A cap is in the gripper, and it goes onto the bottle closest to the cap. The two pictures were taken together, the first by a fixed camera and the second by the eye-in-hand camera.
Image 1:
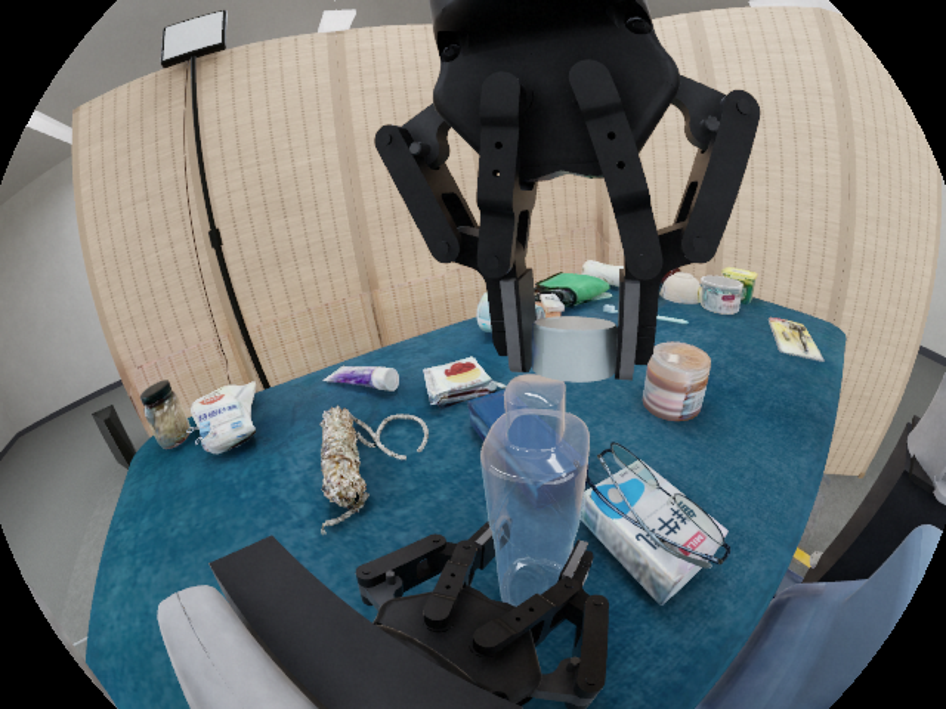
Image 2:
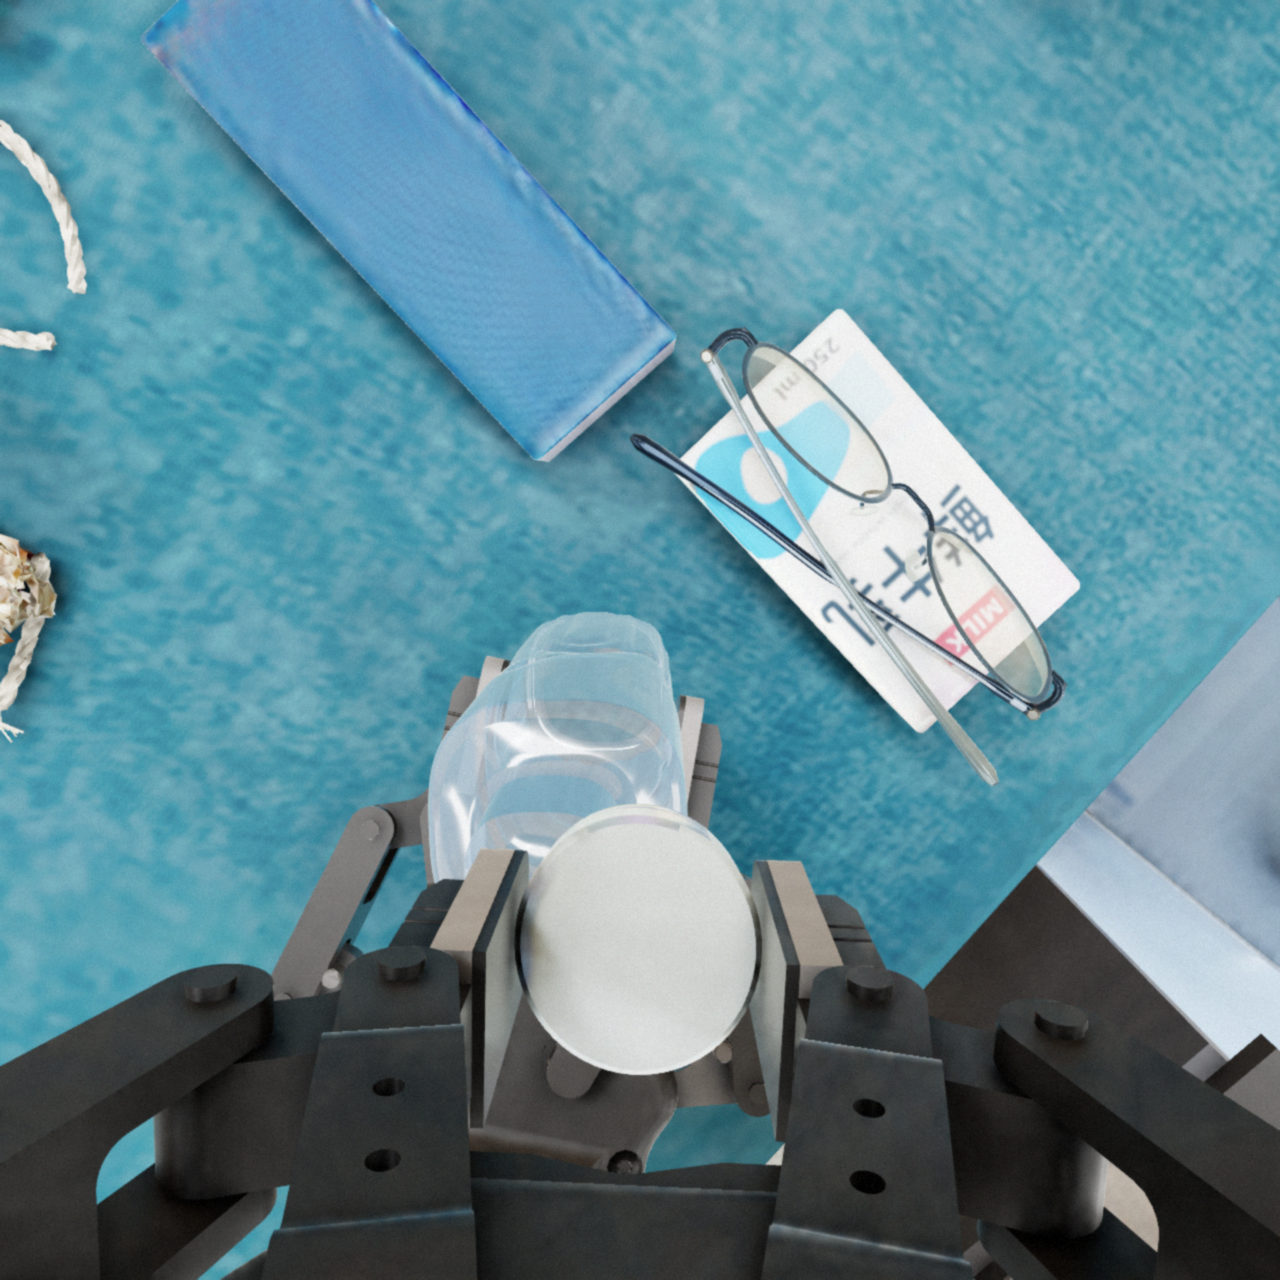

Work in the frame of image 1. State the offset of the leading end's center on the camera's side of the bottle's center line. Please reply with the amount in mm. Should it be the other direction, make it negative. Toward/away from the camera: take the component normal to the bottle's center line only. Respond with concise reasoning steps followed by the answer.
Image 1: leading end at [573, 368], bottle at [534, 389]
Image 2: leading end at [639, 918], bottle at [541, 889]
Let g be the gap along the axis, d the offset away from image 1's camera, and s the offset to the right in image 1
s ≈ 15.9 mm
In image 1 it looks 7.7 mm out along the axis: 0.85 g + 0.53 d - 0.03 s = 7.7
In image 2 it looks 0.4 mm out along the axis: 0.4 g - 0.84 d - 0.37 s = 0.4
Solving: g = 11.0 mm, d = -2.2 mm
Final answer: +2.2
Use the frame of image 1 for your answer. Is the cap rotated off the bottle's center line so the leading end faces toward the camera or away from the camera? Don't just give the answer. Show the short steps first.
Leading end at [573, 368]
10 mm back along its center line: [574, 343]
If it were straight, that would be at [573, 345]
The difference has a component of 2.3 px away from the camera
At about 1.1 px/mm, that's 2.3 / 1.1 = 2.1 mm
Its rear end leans asin(2.1 / 10) = 12° that way, so its leading end points toward the camera
Final answer: toward
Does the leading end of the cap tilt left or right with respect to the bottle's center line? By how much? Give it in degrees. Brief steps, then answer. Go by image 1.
Leading end at [573, 368]
10 mm back along its center line: [574, 343]
If it were straight, that would be at [573, 345]
The difference has a component of 1.1 px right
At about 2.55 px/mm, that's 1.1 / 2.55 = 0.4 mm
Its rear end leans asin(0.4 / 10) = 2° that way, so its leading end points left
Final answer: left, 2 deg
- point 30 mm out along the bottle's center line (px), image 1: [531, 322]
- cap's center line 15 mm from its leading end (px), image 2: [638, 941]
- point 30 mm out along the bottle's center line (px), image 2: [516, 978]
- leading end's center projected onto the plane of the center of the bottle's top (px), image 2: [640, 889]
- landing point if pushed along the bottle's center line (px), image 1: [572, 391]
